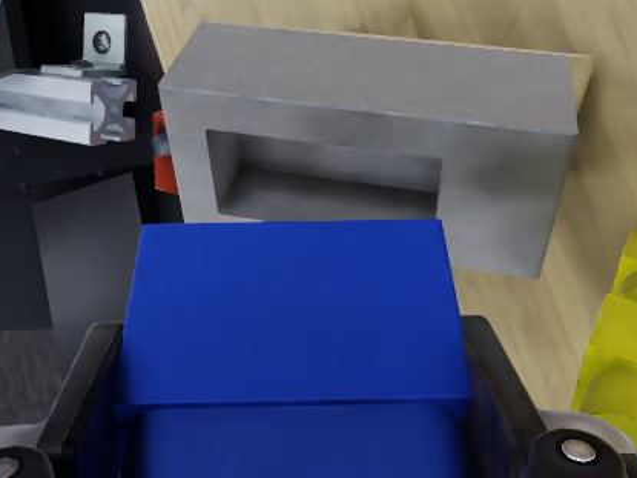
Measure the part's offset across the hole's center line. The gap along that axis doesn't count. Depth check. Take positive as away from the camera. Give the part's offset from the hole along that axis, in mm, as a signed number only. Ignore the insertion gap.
-16.5

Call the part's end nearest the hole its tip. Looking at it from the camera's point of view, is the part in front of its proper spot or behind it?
front

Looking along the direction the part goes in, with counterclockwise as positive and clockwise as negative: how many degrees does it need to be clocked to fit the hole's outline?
2°

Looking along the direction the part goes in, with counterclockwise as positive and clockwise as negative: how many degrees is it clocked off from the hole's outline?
-2°

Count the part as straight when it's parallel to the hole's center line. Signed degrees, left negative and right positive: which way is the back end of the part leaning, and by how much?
+15°

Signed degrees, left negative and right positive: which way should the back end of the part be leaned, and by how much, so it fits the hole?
-15°

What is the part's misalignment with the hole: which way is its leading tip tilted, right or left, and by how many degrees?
Left, 15 degrees

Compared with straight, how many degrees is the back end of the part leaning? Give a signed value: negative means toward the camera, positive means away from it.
+3°

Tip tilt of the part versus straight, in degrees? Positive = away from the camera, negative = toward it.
-3°
